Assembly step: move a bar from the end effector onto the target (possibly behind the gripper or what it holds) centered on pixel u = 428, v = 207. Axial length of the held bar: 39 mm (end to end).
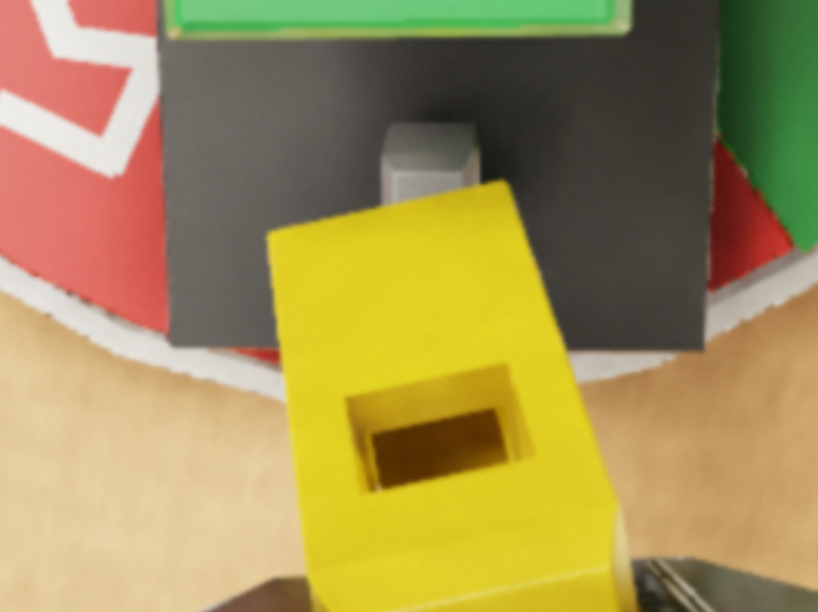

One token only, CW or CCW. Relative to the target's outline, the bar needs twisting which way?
CW
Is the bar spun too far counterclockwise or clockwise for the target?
Counterclockwise
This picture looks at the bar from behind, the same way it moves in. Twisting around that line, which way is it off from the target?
Counterclockwise.
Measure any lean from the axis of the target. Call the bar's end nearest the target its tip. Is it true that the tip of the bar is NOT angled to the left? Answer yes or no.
no
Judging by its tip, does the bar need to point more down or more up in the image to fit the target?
down
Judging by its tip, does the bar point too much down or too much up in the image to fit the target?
up
